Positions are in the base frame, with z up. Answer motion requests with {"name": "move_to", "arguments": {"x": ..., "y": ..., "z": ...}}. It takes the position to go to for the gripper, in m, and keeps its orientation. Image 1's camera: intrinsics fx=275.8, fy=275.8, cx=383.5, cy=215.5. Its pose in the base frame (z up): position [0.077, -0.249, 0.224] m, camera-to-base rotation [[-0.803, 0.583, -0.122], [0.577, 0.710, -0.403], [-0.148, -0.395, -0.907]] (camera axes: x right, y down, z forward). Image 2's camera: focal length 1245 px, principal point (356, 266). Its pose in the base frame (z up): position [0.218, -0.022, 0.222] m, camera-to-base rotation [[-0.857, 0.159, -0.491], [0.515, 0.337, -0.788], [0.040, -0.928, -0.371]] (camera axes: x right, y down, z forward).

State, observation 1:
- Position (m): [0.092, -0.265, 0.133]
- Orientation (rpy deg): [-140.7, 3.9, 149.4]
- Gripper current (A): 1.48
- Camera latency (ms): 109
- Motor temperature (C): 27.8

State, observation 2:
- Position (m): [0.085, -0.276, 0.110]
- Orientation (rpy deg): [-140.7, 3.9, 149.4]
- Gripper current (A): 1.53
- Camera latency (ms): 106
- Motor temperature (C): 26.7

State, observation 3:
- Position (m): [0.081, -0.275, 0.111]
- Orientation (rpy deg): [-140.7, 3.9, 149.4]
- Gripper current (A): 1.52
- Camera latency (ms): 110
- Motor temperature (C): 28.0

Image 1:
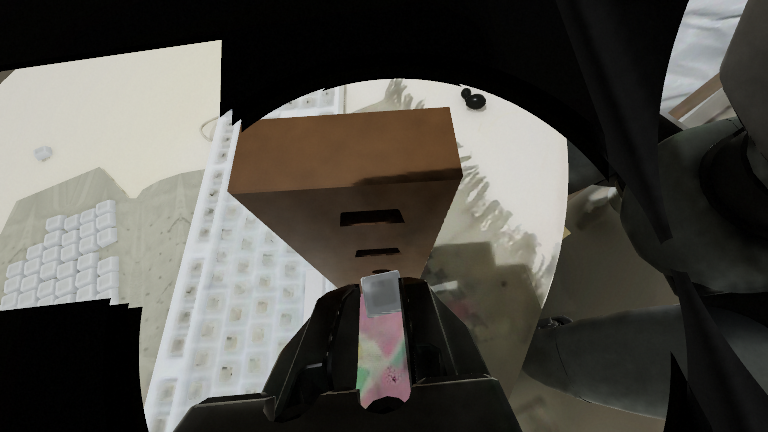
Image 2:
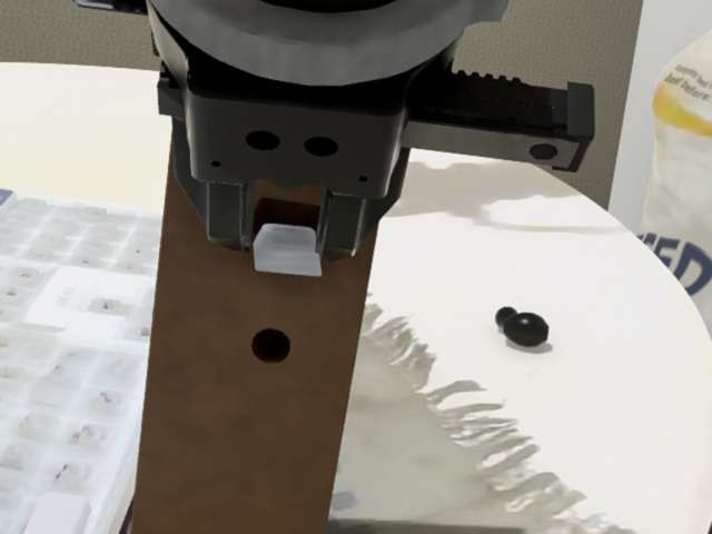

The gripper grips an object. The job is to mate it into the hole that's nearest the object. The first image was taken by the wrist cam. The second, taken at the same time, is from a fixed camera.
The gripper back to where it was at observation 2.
{"name": "move_to", "arguments": {"x": 0.085, "y": -0.276, "z": 0.110}}
